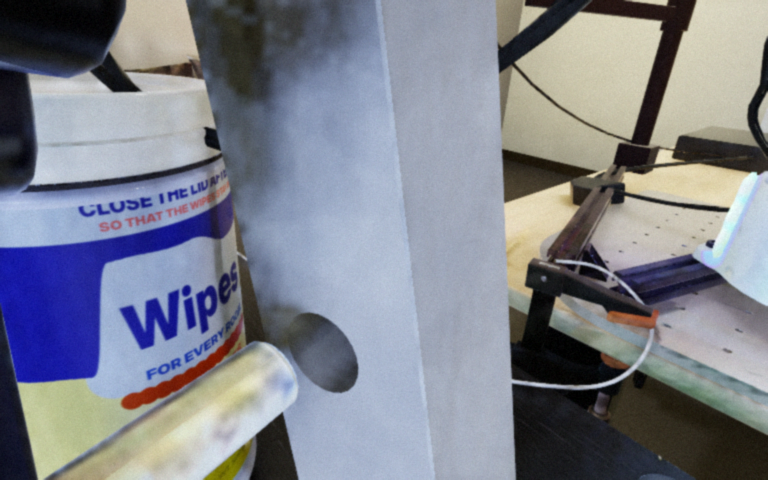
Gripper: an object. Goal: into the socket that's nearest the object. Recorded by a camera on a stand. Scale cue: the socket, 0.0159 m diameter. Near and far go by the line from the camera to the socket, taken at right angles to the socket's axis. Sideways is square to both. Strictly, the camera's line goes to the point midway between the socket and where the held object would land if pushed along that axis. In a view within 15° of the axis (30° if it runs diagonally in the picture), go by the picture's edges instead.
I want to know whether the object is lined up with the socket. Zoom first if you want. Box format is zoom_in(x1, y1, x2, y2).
zoom_in(140, 200, 420, 480)
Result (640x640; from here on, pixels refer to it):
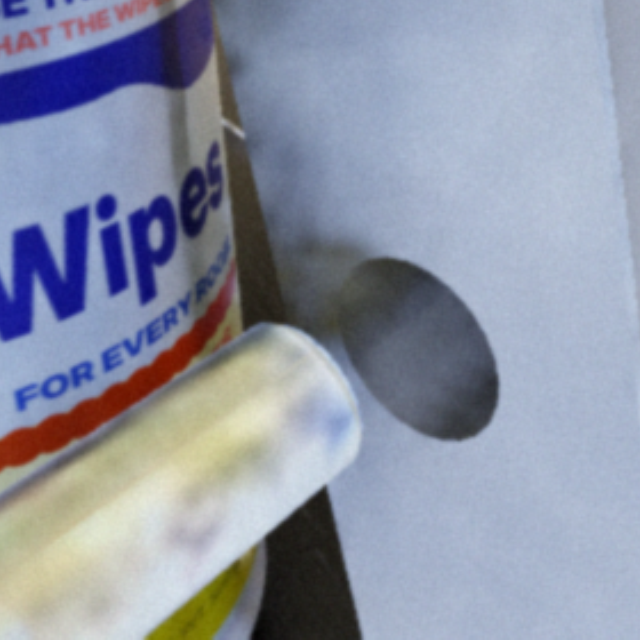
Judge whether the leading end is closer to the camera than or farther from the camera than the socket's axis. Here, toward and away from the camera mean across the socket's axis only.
closer
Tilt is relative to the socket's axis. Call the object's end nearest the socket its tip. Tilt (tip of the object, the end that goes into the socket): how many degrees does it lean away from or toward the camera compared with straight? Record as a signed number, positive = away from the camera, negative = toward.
-7.4°
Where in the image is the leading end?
(313, 385)
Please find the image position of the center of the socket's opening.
(414, 350)
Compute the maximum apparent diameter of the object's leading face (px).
166
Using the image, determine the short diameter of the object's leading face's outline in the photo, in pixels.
72
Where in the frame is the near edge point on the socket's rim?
(469, 308)
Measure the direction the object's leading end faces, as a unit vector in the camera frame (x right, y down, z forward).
[0.60, -0.37, 0.71]
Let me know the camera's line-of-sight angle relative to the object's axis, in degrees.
65.7
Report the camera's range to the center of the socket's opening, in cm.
7.9 cm
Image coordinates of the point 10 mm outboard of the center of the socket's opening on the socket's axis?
(322, 426)
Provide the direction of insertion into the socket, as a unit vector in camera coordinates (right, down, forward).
[0.52, -0.32, 0.79]
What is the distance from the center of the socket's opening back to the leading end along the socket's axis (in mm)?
10.4
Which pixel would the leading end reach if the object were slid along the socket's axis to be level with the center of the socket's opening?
(411, 309)
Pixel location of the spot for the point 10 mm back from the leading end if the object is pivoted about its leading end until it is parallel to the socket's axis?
(191, 478)
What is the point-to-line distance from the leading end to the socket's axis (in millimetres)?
3.8
